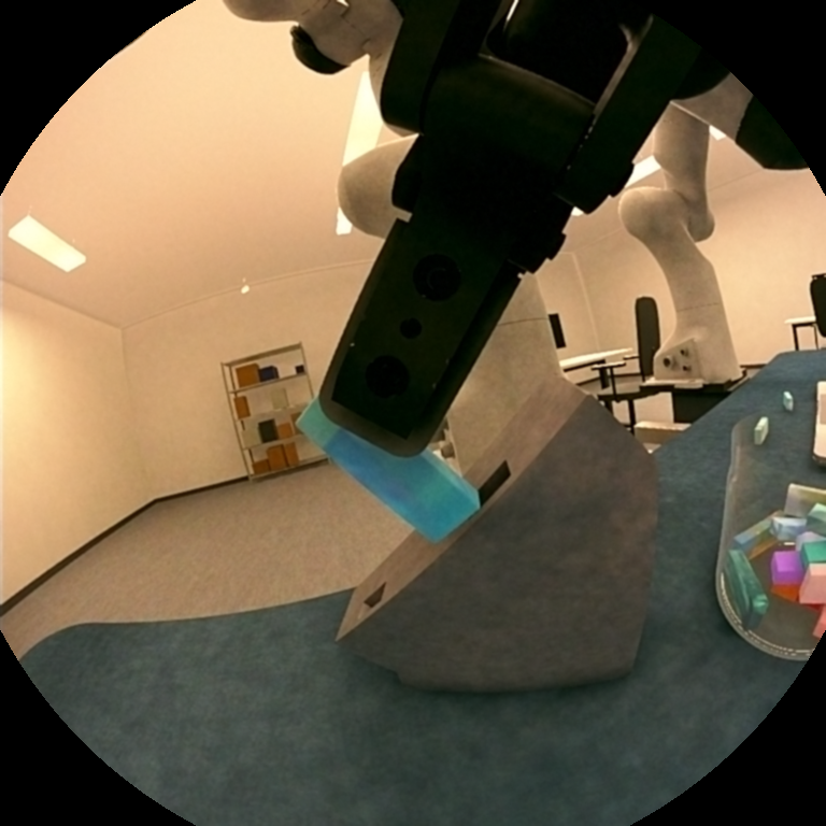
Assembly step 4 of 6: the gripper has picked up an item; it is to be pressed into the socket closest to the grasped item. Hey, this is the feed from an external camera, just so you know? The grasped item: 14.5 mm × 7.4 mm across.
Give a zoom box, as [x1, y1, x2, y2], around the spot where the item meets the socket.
[200, 340, 580, 720]
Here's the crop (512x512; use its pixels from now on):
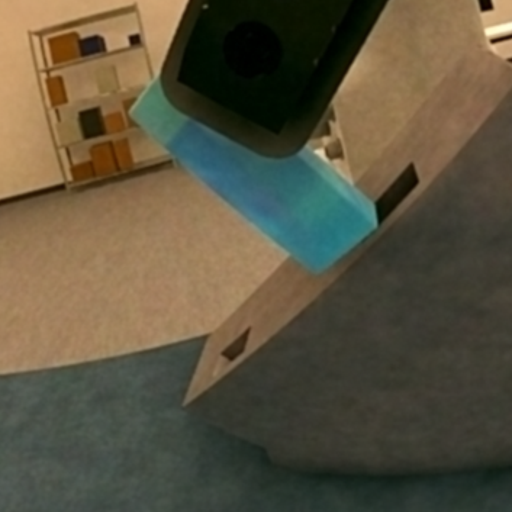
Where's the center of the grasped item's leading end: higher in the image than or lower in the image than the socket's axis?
lower
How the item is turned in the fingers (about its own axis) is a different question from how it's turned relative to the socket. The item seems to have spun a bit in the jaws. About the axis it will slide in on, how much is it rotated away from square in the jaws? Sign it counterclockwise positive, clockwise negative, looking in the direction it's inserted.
4.0°
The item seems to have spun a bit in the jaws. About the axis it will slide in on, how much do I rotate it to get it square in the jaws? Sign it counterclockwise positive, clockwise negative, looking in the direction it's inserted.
-4.0°
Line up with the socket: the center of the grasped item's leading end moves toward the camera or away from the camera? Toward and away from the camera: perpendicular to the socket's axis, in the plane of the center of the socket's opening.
away
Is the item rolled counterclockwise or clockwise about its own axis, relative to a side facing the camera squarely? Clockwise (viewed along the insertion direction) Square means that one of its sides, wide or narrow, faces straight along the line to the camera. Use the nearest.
clockwise
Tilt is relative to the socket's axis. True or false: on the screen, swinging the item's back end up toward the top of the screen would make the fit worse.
True
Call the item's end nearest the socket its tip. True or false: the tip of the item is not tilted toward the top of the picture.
True
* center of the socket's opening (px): [387, 202]
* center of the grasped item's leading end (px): [346, 240]
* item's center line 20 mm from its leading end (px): [260, 167]
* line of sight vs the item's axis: 65.9 degrees
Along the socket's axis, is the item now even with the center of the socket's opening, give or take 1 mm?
no
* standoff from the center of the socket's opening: 4.2 mm
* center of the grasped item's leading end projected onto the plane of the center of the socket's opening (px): [365, 252]
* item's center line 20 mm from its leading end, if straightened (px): [251, 178]
